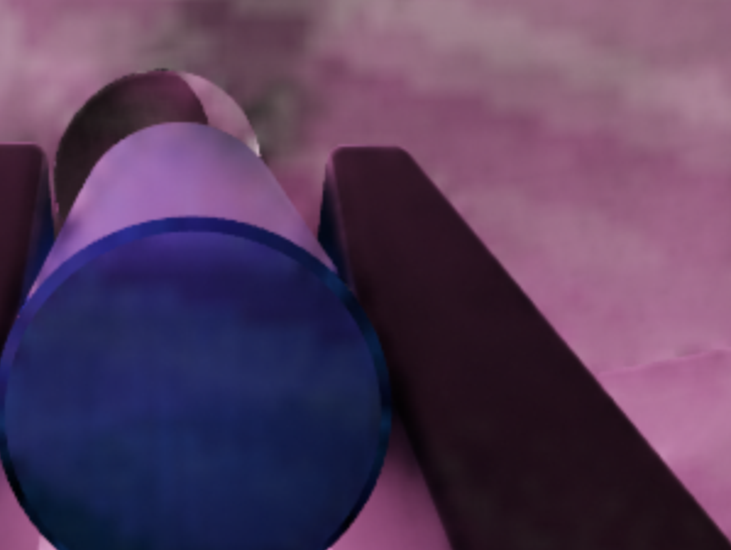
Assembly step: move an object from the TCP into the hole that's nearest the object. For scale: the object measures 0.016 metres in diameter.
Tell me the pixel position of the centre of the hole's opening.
(159,177)
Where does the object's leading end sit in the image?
(180,226)
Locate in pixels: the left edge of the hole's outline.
(54,182)
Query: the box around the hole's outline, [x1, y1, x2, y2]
[55, 71, 260, 279]
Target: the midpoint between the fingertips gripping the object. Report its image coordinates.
(169,211)
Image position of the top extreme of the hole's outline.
(159,70)
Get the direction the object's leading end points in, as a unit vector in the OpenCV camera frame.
[0.00, -0.14, 0.99]
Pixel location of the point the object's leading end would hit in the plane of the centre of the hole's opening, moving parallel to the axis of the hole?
(157,208)
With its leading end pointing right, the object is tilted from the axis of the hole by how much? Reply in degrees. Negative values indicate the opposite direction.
15.4
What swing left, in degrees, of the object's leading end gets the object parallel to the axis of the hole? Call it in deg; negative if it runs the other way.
15.4
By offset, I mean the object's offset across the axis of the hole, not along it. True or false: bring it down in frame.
False
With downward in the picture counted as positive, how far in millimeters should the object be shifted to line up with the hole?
-2.6 mm
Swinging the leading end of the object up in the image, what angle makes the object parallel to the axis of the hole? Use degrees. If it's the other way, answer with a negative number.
4.0
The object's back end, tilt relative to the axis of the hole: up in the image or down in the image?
up
